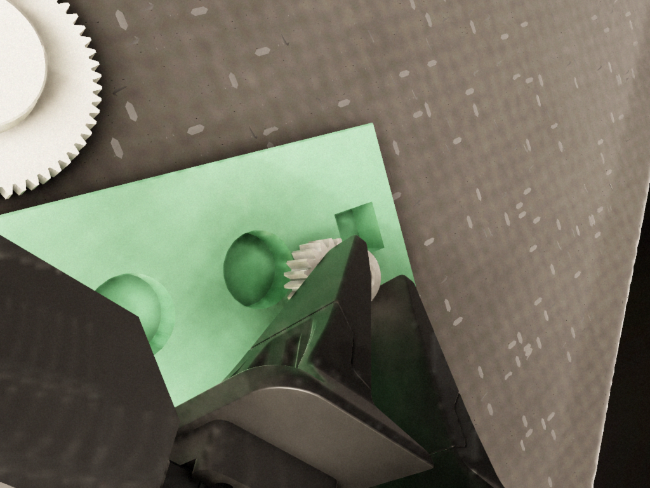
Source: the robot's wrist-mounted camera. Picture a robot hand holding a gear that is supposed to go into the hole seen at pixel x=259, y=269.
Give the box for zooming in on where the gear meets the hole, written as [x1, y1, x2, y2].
[160, 110, 430, 380]
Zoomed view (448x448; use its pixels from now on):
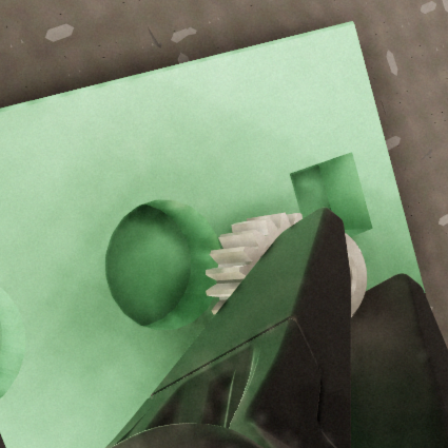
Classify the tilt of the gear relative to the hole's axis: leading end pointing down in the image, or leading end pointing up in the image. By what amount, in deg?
down, 3 degrees
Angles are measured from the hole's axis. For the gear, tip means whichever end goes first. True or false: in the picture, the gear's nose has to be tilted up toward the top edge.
True
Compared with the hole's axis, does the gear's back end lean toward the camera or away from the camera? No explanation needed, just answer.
away
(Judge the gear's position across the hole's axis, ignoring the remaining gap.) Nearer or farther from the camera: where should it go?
nearer
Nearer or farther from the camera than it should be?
farther
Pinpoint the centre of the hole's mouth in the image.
(166, 264)
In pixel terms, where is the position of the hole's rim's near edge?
(105, 263)
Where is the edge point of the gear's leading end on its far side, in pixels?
(308, 281)
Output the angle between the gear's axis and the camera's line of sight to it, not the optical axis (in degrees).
36 degrees
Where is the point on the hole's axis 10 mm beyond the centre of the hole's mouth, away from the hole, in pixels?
(192, 264)
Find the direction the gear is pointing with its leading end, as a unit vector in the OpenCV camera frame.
[-0.59, 0.09, 0.80]
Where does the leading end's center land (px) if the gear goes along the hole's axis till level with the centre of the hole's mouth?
(232, 280)
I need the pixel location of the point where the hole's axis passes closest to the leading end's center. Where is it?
(190, 264)
